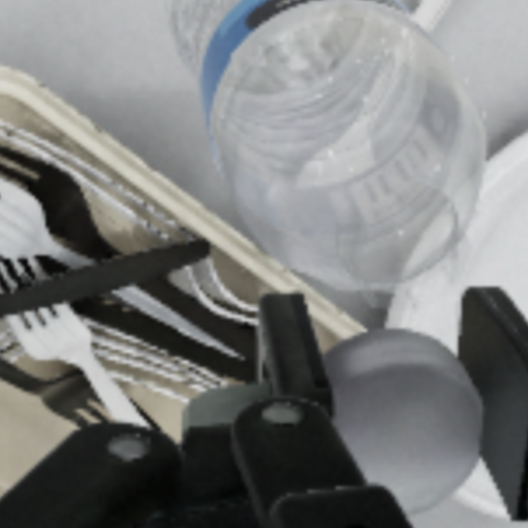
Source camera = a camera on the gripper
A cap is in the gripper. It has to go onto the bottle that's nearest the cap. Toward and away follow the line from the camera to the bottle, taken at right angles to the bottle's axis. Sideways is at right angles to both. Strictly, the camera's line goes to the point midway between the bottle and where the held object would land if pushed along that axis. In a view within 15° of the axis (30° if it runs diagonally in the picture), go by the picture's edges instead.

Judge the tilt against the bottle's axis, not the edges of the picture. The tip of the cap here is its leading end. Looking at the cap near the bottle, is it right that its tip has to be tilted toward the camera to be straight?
Yes

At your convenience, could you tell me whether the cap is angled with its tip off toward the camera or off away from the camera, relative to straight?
Away
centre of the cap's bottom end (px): x=380, y=406
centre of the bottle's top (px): x=410, y=260
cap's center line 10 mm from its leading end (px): x=393, y=439
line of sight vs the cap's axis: 33.3°
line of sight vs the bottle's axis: 34.1°
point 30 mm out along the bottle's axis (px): x=456, y=350
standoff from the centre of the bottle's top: 35.8 mm
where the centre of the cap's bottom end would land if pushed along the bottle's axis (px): x=337, y=291
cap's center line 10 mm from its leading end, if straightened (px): x=395, y=445
